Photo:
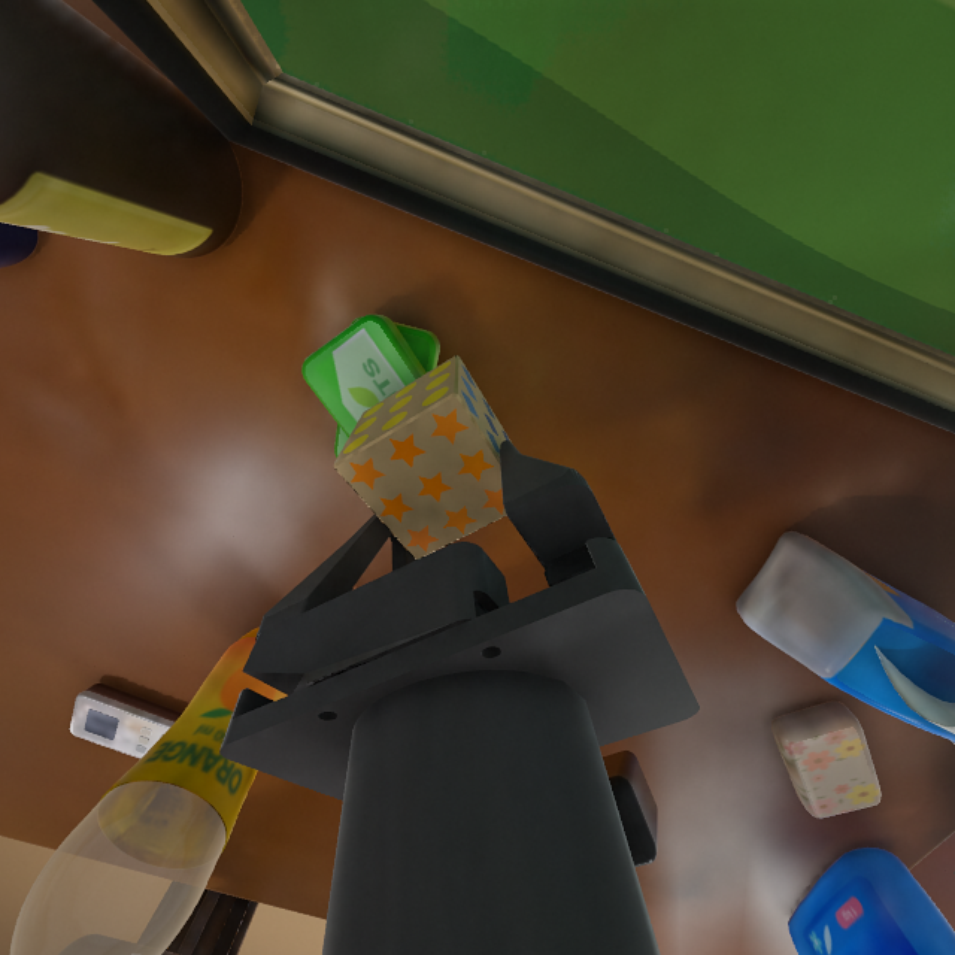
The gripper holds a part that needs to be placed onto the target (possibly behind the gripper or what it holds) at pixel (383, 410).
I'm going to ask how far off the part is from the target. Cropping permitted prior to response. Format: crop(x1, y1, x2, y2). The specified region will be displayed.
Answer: crop(210, 180, 740, 710)
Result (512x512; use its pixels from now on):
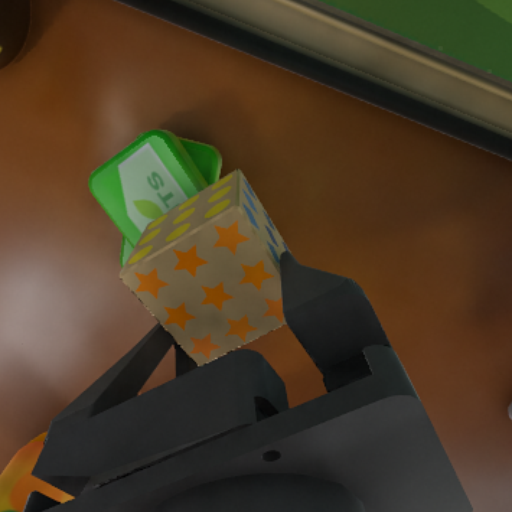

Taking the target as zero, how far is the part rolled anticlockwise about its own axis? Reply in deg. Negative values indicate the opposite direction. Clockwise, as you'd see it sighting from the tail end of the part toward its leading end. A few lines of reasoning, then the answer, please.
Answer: Across its leading end, its midline runs from (179, 265) to (268, 214)
Matched to the target, that would run from (180, 266) to (267, 213)
So it's rolled about 2° clockwise
Final answer: -2

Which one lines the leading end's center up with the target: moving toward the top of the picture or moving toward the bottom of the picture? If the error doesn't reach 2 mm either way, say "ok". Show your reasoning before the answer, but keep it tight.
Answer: Leading end at (222, 241), target at (167, 222)
Gap along the axis ≈ 10.9 mm
Pushed straight on, it lands at (224, 236)
Its miss has a component of 13.5 px toward the bottom of the picture
Scale that way ≈ 1.85 px/mm
Offset = 13.5 / 1.85 = 7.3 mm
Final answer: Up

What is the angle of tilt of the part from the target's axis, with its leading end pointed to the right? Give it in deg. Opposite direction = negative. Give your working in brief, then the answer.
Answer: Leading end at (222, 241)
50 mm back along its center line: (216, 290)
If it were straight, that would be at (206, 271)
The difference has a component of 8.8 px to the right
At about 2.5 px/mm, that's 8.8 / 2.5 = 3.5 mm
Its tail end leans asin(3.5 / 50) = 4° that way, so its leading end points to the left
Final answer: -4

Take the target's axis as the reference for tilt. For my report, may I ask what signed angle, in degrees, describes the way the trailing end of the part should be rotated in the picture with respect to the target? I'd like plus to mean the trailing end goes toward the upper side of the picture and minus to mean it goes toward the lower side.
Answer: +9°

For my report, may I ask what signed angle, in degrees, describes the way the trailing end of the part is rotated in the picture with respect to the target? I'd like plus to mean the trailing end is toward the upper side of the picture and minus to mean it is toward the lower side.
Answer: -9°

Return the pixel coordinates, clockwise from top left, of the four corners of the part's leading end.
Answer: (146, 224), (239, 167), (293, 256), (208, 302)

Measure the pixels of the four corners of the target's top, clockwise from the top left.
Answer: (80, 180), (158, 123), (249, 261), (175, 305)

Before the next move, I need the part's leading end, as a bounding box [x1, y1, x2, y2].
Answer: [146, 167, 293, 302]

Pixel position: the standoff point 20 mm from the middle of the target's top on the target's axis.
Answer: (157, 230)
